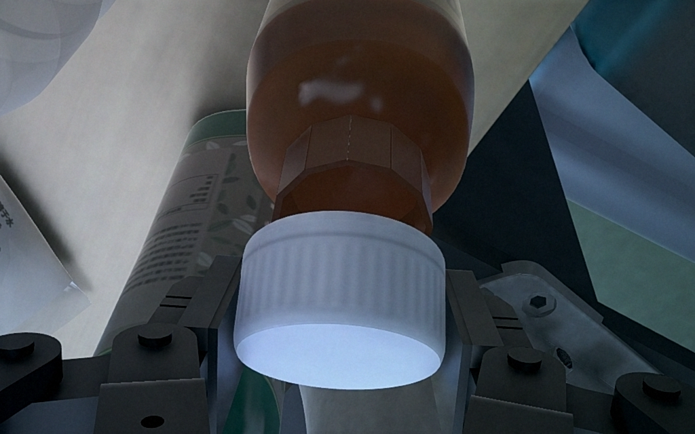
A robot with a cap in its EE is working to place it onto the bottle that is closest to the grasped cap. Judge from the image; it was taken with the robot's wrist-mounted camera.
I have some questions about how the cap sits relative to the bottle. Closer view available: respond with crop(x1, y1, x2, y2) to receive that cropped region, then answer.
crop(190, 114, 510, 434)
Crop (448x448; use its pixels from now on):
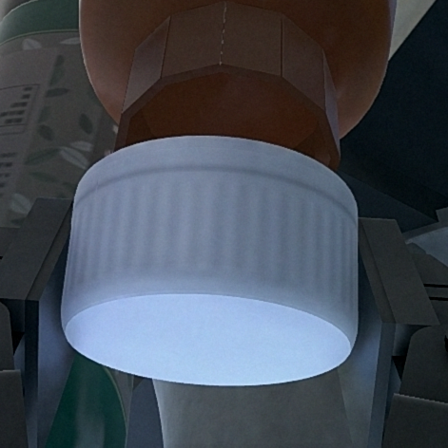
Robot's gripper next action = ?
Swing the cap's back end 24.3° towards the camera, pivoting on its leading end. Move the cap 0.8 mm right. Then guide it straight on.
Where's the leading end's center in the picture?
(216, 199)
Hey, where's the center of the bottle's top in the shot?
(225, 159)
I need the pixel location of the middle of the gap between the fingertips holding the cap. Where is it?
(212, 285)
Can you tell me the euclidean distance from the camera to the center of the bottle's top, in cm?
15.5 cm
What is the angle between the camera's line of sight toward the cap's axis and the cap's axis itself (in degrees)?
64.3°
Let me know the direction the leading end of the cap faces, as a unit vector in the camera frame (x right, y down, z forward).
[0.05, -0.88, 0.48]
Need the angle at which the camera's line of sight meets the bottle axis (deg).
37.9°
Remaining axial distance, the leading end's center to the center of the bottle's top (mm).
9.4 mm
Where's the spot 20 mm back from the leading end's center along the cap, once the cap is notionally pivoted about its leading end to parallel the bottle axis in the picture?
(208, 303)
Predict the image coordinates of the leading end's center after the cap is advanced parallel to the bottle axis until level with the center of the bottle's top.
(219, 158)
